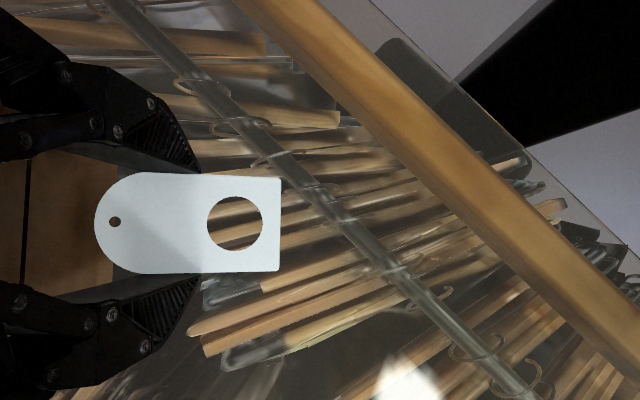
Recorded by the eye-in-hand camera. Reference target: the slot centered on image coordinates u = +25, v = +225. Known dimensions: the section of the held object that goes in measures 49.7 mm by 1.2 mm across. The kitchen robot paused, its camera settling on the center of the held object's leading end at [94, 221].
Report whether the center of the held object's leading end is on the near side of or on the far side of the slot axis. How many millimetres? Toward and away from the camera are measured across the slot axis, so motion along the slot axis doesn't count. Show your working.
Leading end at [94, 221], slot at [25, 225]
Gap along the axis ≈ 8.7 mm
Pushed straight in, it lands at [75, 221]
Its miss has a component of 49.1 px to the far side
Scale that way ≈ 1.5 px/mm
Offset = 49.1 / 1.5 = 32.7 mm
=> 32.7 mm to the far side

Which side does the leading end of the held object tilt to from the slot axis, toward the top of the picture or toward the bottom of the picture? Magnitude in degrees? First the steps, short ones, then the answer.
Leading end at [94, 221]
50 mm back along its center line: [205, 223]
If it were straight, that would be at [202, 222]
The difference has a component of 0.4 px toward the bottom of the picture
At about 2.03 px/mm, that's 0.4 / 2.03 = 0.2 mm
Its tail end leans asin(0.2 / 50) = 0° that way
=> 0°

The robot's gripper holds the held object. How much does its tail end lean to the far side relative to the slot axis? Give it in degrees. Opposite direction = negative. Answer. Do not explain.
13

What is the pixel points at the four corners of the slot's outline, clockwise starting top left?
[27, 158], [31, 160], [23, 292], [18, 294]

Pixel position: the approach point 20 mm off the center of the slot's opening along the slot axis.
[79, 226]

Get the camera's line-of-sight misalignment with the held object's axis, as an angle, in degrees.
76

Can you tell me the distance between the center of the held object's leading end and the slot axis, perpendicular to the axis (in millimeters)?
32.7
